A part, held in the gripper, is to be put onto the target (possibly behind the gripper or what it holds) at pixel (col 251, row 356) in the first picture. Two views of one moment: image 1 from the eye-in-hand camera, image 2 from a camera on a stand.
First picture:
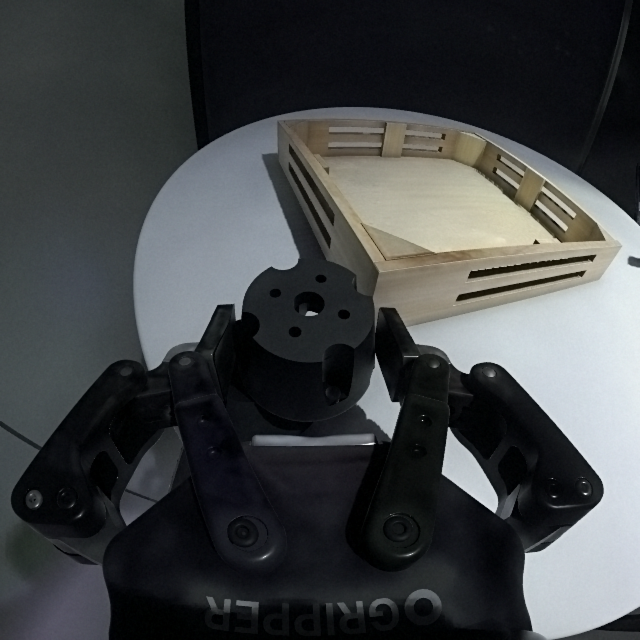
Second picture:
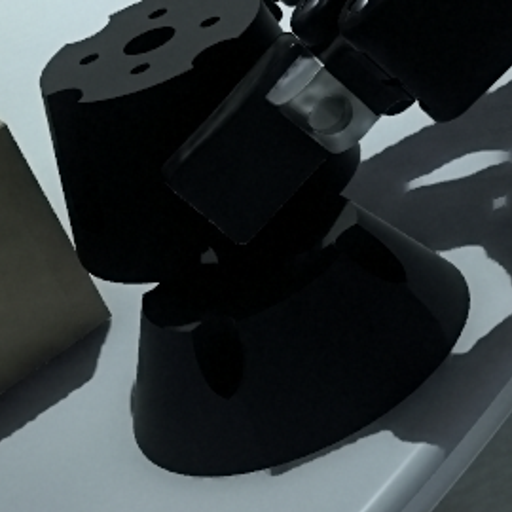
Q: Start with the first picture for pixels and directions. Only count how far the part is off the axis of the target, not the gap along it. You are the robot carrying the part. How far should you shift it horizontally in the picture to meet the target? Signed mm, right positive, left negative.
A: -25.4 mm
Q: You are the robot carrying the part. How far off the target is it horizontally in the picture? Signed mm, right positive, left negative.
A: +25.4 mm
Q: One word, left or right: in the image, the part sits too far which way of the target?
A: right
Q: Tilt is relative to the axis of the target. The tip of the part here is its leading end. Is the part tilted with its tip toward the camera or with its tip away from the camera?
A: It's tilted 3° with its tip away from the camera.
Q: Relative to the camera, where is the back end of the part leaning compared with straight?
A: Toward the camera
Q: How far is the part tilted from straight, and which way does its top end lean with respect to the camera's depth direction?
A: 3 degrees, top end toward the camera
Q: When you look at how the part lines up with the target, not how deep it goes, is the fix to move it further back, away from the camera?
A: Yes
